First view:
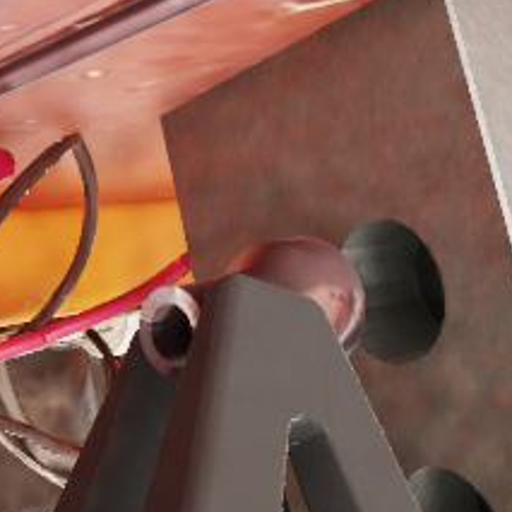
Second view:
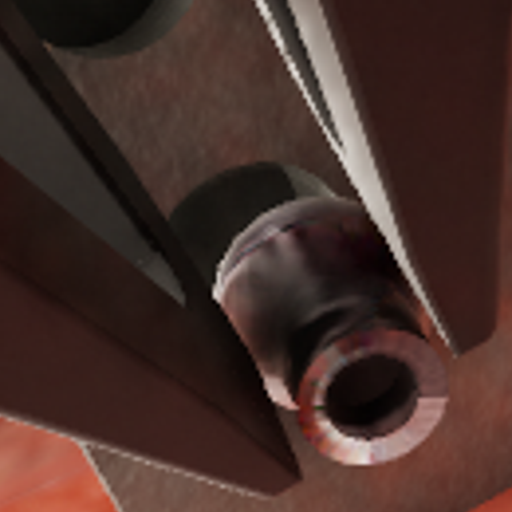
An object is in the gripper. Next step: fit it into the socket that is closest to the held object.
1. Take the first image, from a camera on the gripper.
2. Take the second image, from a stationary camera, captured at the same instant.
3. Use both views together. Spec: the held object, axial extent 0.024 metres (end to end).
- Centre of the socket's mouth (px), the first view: [387, 292]
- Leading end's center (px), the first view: [318, 300]
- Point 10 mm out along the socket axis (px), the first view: [326, 304]
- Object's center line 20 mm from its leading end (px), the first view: [202, 325]
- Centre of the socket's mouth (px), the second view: [253, 264]
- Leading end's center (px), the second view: [309, 285]
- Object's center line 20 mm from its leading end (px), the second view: [354, 375]
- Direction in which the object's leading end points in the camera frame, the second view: [-0.06, -0.45, 0.89]
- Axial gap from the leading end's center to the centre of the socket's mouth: 9.5 mm
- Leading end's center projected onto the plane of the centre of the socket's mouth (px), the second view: [274, 261]
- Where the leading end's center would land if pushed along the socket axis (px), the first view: [376, 288]
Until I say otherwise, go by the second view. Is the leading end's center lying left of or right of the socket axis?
Right
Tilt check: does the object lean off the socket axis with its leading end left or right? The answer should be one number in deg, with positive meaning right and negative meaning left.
+10
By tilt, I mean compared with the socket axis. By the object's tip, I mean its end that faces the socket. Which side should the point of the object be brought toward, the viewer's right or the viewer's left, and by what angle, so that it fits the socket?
The viewer's left, 10°
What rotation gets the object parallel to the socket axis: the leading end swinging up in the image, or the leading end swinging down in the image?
Down
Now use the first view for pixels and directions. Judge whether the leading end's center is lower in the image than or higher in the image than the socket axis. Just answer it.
Higher
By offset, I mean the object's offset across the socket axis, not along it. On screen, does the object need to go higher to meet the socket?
No
